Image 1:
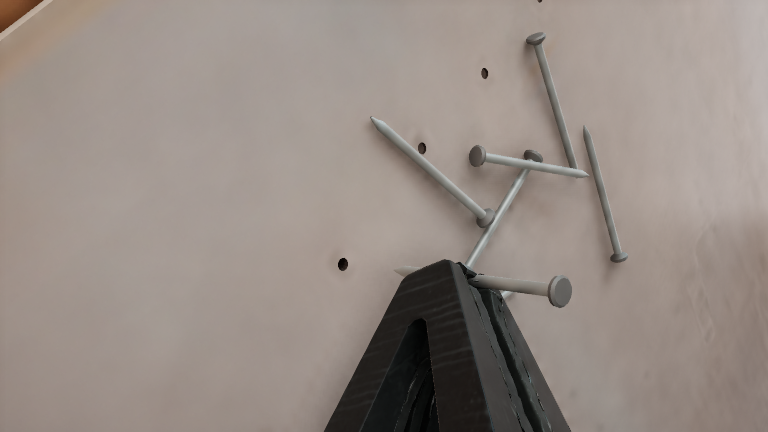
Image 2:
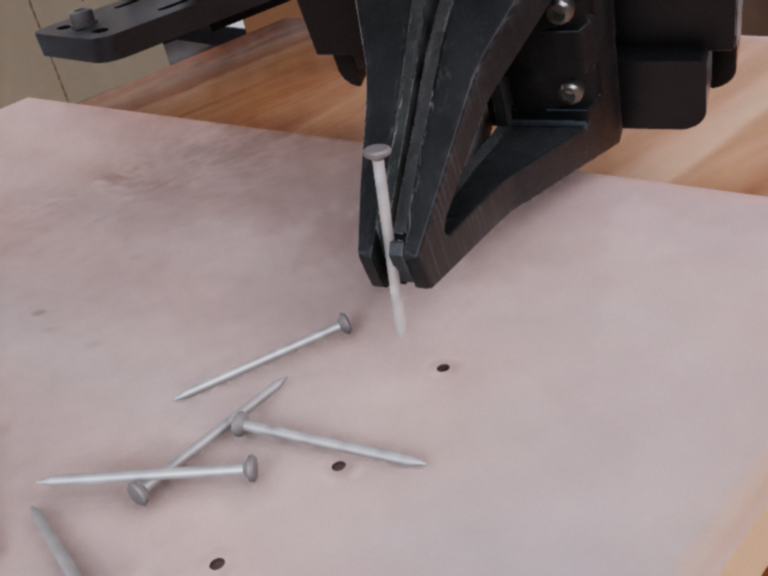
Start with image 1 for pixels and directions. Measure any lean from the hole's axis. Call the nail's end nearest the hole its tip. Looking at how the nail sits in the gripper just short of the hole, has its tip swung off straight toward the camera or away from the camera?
Its tip has swung 5° away from the camera.

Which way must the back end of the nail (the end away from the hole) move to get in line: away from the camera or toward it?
Away from the camera

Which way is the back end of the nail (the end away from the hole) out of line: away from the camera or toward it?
Toward it

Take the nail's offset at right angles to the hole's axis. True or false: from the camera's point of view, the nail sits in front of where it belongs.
False
